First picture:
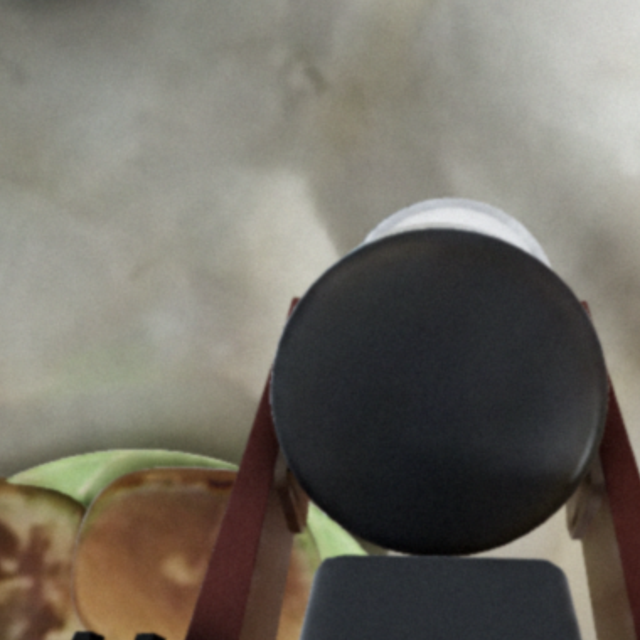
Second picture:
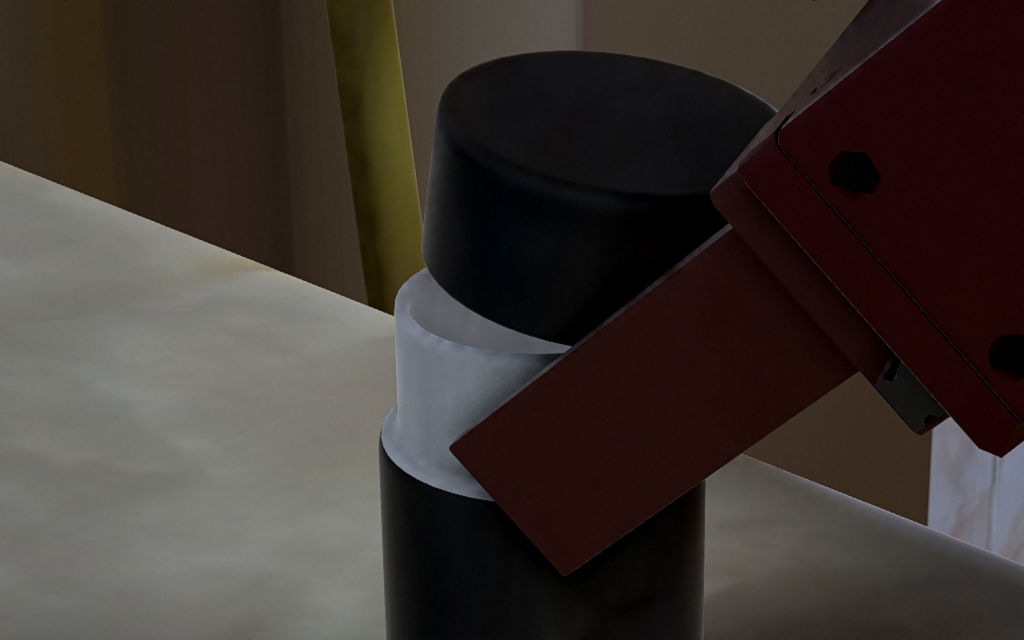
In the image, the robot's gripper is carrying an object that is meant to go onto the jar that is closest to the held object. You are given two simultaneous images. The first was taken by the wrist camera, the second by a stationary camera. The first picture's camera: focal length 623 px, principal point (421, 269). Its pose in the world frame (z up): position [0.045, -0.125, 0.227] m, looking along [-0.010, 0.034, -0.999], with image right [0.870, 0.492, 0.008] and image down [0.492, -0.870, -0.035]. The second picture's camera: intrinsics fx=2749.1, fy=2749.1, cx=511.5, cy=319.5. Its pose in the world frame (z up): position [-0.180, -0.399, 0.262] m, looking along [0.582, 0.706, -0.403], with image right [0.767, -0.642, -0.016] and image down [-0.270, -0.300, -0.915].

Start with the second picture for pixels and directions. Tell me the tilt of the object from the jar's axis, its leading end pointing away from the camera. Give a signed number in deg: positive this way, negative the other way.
4
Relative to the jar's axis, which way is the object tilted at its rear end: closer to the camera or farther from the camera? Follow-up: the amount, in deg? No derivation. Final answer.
closer, 4 deg
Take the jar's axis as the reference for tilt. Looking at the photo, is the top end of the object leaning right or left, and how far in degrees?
Right, 8°
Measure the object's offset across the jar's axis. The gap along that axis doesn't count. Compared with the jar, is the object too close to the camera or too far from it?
Too close
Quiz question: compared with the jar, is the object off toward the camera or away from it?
Toward it
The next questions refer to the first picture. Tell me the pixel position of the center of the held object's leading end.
(437, 360)
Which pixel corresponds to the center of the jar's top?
(451, 304)
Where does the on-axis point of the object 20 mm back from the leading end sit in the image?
(438, 395)
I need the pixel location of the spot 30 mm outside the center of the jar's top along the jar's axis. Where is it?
(463, 308)
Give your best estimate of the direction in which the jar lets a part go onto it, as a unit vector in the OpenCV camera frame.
[-0.01, 0.03, 1.00]
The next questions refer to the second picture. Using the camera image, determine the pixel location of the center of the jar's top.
(540, 297)
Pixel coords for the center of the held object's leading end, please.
(599, 266)
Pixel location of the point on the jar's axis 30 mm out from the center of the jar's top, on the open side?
(537, 98)
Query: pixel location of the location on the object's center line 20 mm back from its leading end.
(618, 136)
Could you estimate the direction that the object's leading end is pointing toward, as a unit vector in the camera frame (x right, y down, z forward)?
[-0.12, 0.88, 0.47]
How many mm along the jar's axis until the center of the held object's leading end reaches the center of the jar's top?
7.2 mm
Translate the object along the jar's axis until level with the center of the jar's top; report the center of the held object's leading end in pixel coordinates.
(599, 314)
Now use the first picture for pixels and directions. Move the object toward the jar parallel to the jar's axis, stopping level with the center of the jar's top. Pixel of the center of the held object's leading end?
(435, 356)
